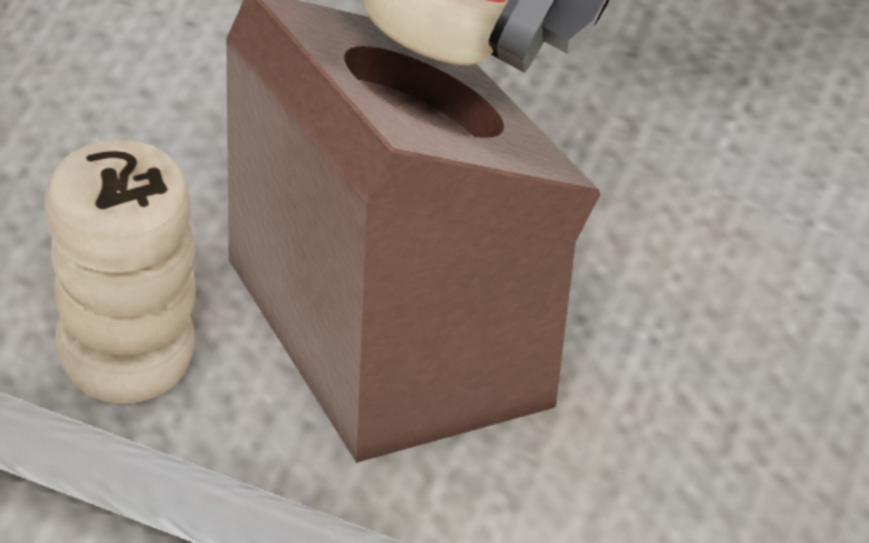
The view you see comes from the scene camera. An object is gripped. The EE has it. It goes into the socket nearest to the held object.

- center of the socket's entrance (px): (424, 91)
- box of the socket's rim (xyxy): [344, 46, 503, 137]
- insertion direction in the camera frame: [-0.42, 0.83, 0.36]
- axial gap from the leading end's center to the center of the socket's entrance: 10 mm
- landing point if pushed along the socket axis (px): (400, 80)
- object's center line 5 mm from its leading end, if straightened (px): (436, 5)
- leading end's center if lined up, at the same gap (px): (448, 42)
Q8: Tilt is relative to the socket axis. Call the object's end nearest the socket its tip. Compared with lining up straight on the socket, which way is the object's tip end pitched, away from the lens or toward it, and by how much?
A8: Away from the lens, 5°
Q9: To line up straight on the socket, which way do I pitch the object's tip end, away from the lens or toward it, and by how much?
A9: Toward the lens, 5°
